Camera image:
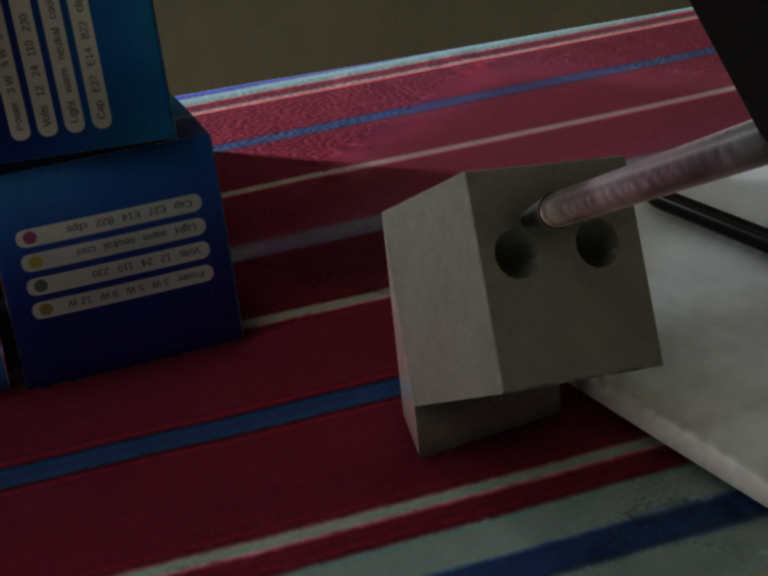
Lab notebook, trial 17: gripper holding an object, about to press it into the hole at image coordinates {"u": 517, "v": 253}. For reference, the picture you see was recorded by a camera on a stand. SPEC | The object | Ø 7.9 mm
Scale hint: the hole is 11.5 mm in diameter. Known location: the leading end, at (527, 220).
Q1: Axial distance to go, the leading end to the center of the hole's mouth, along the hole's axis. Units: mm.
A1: 1.0 mm
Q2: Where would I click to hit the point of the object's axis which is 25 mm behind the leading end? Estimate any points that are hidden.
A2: (570, 205)
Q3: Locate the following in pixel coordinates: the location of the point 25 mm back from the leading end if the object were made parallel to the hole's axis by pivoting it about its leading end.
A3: (585, 197)
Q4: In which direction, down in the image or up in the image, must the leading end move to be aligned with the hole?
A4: Down
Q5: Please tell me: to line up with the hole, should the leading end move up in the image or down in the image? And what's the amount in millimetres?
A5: 6.3 mm down
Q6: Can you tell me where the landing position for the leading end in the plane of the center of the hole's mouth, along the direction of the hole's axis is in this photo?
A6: (525, 220)
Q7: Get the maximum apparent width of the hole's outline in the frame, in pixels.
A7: 52
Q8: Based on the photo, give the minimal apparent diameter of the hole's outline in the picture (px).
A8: 45
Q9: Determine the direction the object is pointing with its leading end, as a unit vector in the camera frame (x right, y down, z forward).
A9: [-0.26, 0.07, 0.96]
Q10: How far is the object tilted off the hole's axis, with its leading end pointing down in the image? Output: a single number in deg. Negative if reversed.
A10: -1
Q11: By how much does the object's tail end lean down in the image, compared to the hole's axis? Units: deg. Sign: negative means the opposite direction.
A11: +1
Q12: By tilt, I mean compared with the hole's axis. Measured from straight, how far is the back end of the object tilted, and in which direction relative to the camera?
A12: 9°, toward the camera
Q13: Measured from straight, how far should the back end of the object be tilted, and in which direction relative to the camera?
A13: 9°, away from the camera
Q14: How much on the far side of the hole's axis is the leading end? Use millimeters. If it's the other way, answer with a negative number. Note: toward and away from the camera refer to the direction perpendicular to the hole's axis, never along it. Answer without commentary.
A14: +4.5
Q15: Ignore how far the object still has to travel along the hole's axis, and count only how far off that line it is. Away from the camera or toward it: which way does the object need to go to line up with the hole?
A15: toward
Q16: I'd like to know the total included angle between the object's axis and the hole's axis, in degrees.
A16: 9
